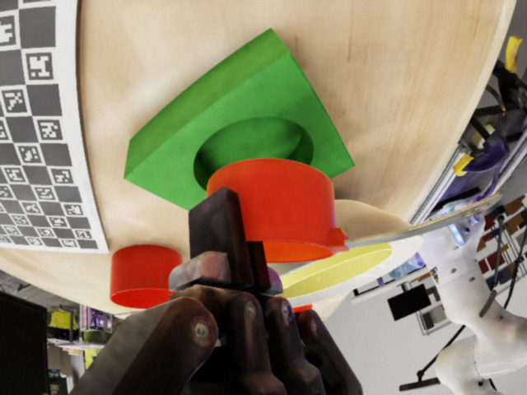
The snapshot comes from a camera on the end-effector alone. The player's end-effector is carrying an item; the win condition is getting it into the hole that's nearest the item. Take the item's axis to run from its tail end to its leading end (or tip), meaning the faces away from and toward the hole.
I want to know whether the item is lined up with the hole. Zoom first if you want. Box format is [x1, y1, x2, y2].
[150, 30, 390, 270]
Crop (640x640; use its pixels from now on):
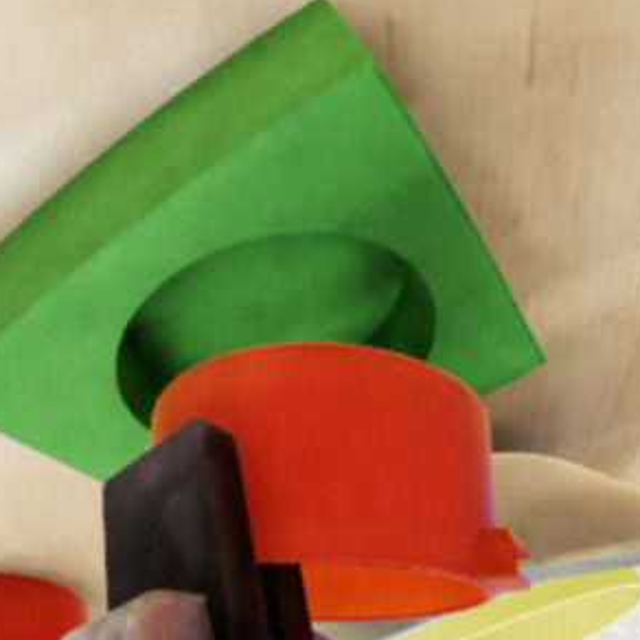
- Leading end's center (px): (321, 418)
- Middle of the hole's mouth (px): (280, 361)
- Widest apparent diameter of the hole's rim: 327 px
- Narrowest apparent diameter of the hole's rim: 214 px
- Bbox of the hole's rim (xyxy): [115, 231, 435, 455]
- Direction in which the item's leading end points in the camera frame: [0.03, -0.93, 0.37]
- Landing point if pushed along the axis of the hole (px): (301, 352)

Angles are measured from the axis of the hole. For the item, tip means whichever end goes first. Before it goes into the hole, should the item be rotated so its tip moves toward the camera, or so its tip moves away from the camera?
It should be rotated so its tip moves away from the camera.

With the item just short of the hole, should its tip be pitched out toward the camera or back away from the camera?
Back away from the camera

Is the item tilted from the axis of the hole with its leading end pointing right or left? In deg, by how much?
Right, 16°

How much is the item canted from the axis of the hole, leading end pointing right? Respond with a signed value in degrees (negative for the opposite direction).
16

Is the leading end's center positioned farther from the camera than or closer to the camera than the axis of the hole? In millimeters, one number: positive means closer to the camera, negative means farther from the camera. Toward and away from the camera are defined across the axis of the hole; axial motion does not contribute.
0.8

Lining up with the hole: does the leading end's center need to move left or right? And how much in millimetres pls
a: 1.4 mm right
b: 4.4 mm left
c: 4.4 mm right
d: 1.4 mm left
b

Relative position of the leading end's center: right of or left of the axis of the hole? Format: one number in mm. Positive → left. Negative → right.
-4.4
